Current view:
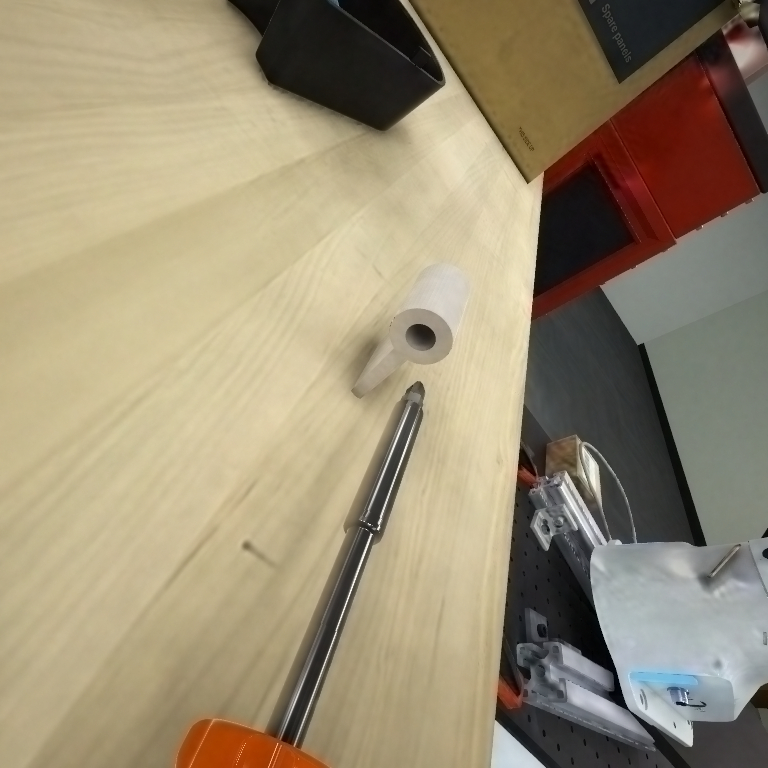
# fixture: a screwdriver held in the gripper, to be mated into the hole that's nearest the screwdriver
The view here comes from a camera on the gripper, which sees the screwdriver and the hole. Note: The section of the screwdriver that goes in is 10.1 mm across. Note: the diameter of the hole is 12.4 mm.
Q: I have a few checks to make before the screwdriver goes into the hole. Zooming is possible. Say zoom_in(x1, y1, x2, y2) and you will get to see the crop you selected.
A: zoom_in(370, 310, 550, 490)
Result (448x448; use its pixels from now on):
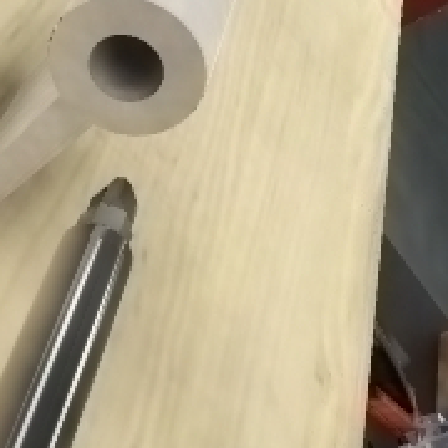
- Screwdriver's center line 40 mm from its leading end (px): (41,394)
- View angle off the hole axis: 33 degrees
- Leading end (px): (122,183)
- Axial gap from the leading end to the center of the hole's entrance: 28 mm
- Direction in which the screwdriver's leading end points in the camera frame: [0.29, -0.59, 0.75]
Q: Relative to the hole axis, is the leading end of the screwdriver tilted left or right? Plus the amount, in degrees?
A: 0 degrees
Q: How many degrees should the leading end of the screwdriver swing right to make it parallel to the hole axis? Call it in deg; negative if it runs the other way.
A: 0
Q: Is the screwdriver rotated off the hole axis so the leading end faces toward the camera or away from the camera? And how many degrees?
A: 0 degrees
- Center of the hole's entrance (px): (125,68)
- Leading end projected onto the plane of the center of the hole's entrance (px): (162,81)
